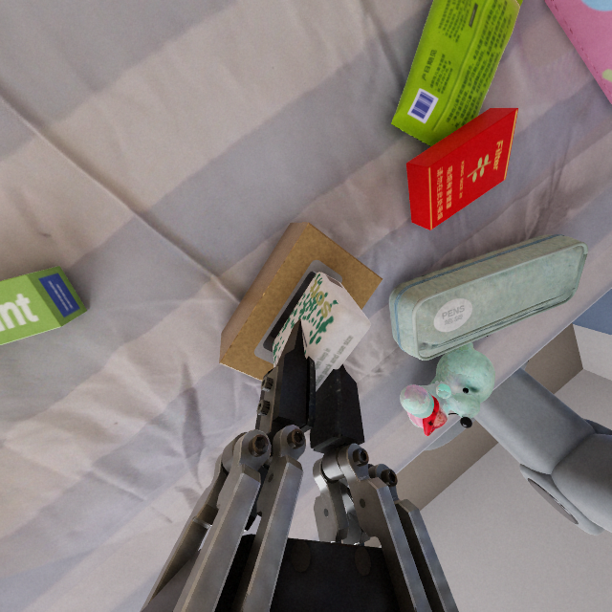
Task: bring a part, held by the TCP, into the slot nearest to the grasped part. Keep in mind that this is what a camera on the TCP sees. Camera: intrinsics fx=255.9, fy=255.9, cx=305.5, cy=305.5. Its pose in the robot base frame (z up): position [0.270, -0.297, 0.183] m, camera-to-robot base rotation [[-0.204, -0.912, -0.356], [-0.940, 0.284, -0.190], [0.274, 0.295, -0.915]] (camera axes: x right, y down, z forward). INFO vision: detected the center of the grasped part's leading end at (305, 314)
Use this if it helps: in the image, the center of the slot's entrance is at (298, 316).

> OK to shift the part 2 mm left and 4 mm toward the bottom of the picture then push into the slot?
No. Tilt the part's back end 7 degrees right and 8 degrees toward the top of the picture, pivoting on its leading end. Roll it 5 degrees clockwise, as seen from its back end. Then make that move, and push it straight in.
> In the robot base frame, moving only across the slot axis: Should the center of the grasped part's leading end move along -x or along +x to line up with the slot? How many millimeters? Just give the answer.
3 mm -x
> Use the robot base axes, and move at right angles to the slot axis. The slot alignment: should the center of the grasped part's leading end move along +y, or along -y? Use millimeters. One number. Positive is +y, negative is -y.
3
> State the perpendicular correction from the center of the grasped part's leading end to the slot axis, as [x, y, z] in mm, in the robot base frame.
[-3.2, 3.0, 0.0]
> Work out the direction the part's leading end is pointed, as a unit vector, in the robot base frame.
[0.12, -0.15, -0.98]
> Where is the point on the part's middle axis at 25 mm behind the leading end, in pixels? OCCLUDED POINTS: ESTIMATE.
(312, 336)
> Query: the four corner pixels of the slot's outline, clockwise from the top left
(311, 269), (335, 285), (286, 359), (260, 346)
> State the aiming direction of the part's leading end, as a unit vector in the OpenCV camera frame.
[-0.15, -0.44, 0.89]
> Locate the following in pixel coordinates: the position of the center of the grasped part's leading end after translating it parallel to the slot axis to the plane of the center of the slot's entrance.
(301, 310)
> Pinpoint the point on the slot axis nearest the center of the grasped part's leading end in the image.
(301, 320)
